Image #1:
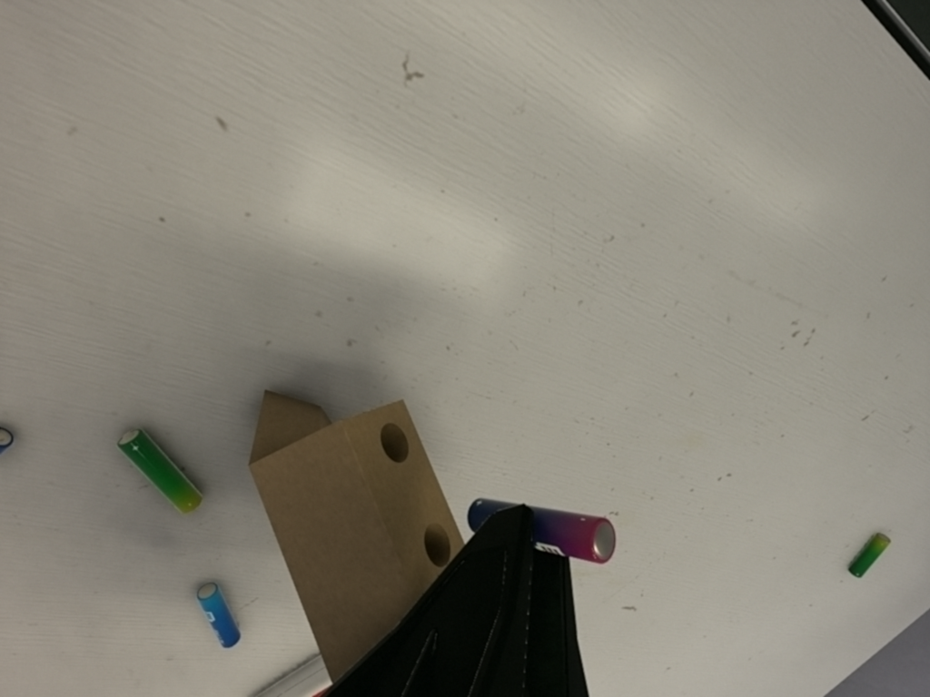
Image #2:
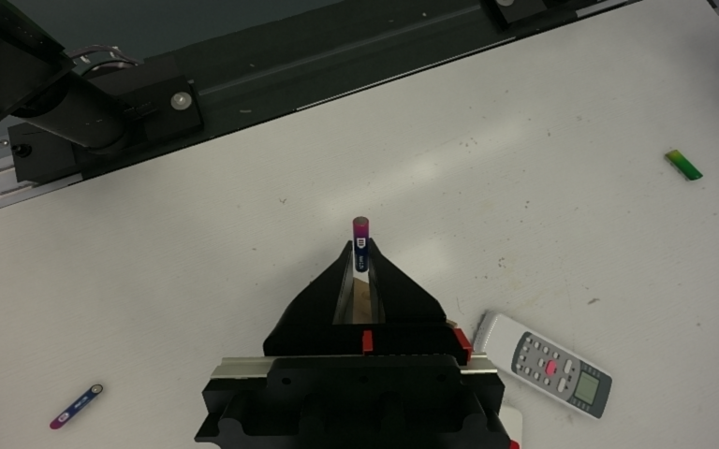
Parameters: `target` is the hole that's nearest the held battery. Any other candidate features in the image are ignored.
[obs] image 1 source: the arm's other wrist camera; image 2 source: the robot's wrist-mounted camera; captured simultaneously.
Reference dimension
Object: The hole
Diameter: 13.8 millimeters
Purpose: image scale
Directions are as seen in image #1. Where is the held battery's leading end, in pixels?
[476, 514]
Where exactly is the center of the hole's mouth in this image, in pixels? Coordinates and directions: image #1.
[437, 544]
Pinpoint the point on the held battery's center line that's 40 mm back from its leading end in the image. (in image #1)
[588, 537]
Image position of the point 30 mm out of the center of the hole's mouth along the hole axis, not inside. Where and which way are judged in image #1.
[516, 520]
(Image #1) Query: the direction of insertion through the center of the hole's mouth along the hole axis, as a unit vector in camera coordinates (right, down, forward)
[-0.81, 0.41, 0.43]
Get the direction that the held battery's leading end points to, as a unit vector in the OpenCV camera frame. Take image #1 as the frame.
[-0.64, 0.13, 0.75]
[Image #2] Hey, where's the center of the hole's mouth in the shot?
[370, 295]
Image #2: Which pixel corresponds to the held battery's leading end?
[362, 268]
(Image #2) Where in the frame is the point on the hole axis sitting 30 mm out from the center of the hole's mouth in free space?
[373, 258]
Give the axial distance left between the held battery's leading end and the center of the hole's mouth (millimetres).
20.8 mm
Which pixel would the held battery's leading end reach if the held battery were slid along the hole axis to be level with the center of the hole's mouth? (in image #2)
[360, 294]
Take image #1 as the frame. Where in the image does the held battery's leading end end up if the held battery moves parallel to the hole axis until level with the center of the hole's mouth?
[422, 531]
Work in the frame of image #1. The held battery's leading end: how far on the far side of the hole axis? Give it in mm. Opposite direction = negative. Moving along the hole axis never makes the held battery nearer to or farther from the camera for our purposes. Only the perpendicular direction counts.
-6.1
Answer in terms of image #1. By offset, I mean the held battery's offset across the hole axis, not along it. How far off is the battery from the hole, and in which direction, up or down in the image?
5.0 mm up
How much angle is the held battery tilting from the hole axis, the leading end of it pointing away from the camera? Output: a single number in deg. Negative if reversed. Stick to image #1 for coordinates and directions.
+19.5
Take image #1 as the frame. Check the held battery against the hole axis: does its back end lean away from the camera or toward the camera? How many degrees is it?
toward, 19.5 degrees
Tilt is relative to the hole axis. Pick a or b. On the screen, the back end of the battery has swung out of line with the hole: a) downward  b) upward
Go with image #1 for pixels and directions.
a
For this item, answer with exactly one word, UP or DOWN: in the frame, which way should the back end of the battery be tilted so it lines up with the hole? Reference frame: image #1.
UP
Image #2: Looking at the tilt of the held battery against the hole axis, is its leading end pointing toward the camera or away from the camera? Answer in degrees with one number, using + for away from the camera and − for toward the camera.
+26.4
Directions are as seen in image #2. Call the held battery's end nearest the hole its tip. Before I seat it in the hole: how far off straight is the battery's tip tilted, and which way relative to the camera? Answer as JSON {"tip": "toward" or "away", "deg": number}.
{"tip": "away", "deg": 26.4}
